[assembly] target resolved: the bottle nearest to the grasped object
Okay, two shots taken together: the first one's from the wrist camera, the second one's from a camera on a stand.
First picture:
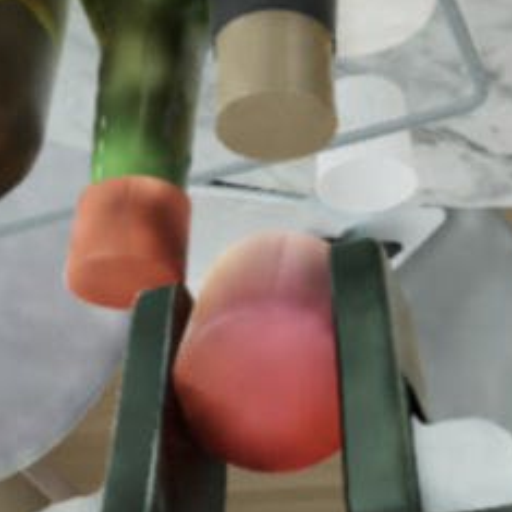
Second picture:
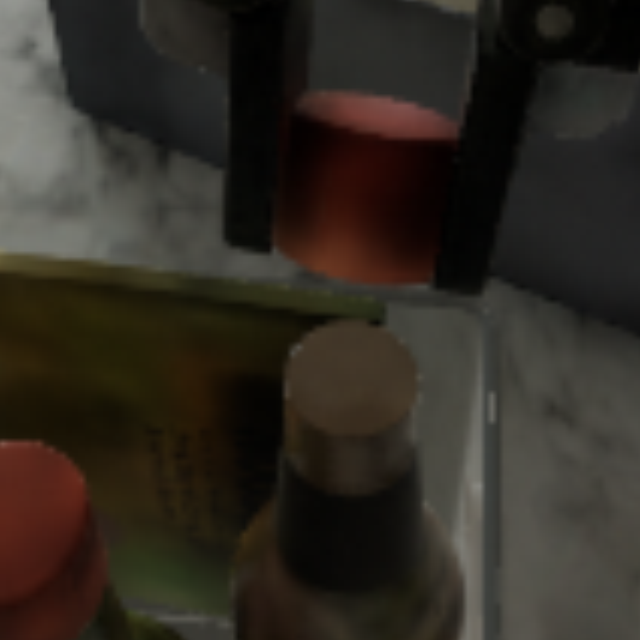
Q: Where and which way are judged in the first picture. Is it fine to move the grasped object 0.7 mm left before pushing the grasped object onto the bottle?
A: Not yet. Swing the grasped object's rear end 5° right and 32° farther from the camera, pivoting on its leading end. Then make that move, and guide it straight on.
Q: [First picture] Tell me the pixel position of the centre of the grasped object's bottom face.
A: (283, 306)
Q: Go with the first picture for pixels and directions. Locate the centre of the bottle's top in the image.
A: (276, 128)
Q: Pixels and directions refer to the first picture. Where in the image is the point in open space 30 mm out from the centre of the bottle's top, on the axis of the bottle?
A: (278, 295)
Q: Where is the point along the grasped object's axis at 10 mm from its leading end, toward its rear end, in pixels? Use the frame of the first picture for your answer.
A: (277, 349)
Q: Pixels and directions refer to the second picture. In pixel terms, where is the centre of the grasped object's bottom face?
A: (358, 249)
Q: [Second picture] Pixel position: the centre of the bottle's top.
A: (351, 376)
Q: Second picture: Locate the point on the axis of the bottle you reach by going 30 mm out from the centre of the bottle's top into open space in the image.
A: (352, 257)
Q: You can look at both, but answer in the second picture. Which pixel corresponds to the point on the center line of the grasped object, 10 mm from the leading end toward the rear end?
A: (370, 181)
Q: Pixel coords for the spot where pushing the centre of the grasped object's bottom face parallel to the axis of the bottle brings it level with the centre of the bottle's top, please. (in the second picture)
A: (356, 376)
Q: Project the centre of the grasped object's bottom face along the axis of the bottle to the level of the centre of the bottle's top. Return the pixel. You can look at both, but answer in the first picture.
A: (280, 127)
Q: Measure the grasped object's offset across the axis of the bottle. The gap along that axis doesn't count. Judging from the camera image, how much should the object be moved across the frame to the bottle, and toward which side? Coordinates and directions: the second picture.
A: 0.7 mm toward the left
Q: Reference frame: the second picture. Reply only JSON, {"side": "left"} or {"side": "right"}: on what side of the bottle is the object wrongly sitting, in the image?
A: {"side": "right"}
